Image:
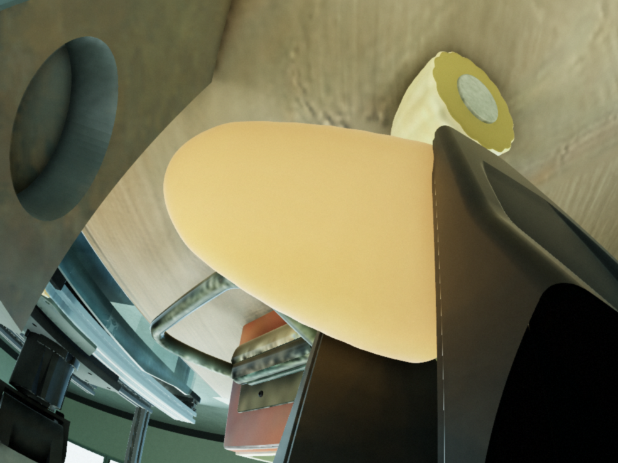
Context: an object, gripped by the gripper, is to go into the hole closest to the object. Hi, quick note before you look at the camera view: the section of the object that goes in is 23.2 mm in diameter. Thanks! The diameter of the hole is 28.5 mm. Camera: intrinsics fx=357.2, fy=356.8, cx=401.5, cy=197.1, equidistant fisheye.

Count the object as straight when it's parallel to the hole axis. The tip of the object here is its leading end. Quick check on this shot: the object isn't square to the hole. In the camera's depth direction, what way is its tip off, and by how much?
Toward the camera, 5°

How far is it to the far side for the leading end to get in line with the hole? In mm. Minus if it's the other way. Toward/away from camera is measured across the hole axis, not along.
-1

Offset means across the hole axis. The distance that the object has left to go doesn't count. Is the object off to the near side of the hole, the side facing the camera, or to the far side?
far

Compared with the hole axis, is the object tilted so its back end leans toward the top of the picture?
no

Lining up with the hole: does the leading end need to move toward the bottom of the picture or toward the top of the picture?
up

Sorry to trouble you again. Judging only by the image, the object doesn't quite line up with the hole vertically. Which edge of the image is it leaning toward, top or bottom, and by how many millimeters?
Bottom, 1 mm

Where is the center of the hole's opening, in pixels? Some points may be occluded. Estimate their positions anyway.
(71, 130)

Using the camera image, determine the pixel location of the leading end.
(168, 170)

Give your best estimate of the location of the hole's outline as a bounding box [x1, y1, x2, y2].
[9, 36, 118, 221]

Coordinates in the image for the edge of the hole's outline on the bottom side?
(49, 221)

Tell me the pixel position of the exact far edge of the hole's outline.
(108, 143)

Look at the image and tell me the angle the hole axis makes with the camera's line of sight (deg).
55°

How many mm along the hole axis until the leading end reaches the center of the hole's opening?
19 mm

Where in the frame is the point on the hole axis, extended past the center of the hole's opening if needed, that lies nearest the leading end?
(168, 163)

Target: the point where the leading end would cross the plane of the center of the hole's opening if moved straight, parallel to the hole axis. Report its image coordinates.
(71, 136)

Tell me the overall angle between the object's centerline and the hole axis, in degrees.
6°
